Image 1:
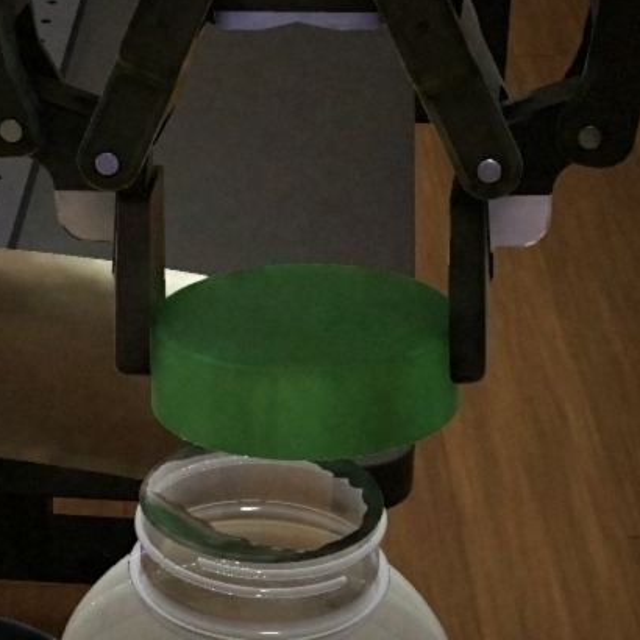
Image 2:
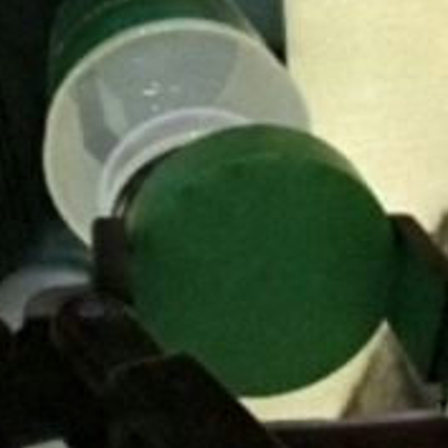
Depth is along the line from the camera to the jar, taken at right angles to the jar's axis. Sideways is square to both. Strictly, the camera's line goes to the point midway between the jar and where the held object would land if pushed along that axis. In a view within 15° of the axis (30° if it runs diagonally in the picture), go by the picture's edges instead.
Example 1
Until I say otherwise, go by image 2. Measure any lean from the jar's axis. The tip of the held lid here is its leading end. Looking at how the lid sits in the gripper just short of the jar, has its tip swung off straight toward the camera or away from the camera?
Its tip has swung 7° away from the camera.
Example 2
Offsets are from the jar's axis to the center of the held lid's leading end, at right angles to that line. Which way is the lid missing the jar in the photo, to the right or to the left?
It's missing it to the right.
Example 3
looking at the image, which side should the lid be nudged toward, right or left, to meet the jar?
left
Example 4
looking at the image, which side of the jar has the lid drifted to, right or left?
right
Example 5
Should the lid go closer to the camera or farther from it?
Farther
